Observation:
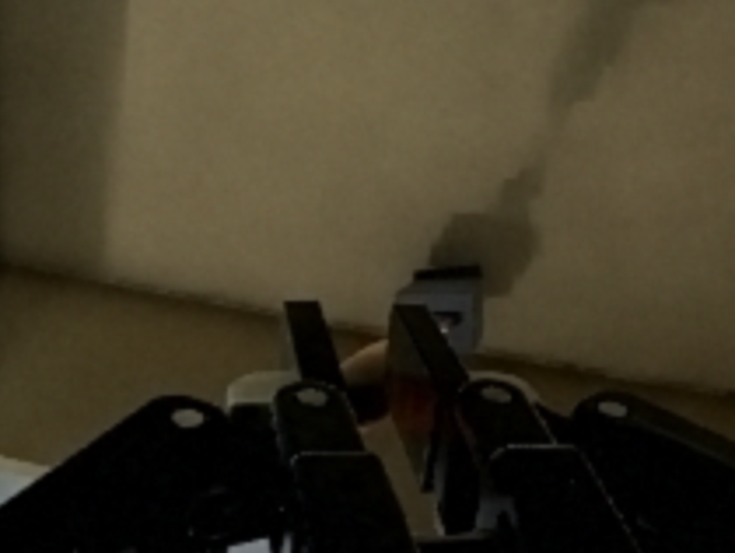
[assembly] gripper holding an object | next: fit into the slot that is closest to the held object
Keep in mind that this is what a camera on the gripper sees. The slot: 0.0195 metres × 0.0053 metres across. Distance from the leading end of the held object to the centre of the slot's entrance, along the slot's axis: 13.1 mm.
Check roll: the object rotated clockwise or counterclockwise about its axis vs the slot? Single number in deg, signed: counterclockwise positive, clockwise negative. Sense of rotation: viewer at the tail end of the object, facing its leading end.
0

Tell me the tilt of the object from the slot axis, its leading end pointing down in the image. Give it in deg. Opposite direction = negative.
0

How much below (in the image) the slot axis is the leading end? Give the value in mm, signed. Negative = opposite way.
-1

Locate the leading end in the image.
[433, 320]

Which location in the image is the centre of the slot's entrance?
[435, 319]

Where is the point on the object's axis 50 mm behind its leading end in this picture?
[411, 343]

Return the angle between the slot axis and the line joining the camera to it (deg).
10 deg

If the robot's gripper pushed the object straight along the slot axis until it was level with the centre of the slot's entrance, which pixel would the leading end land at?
[437, 315]
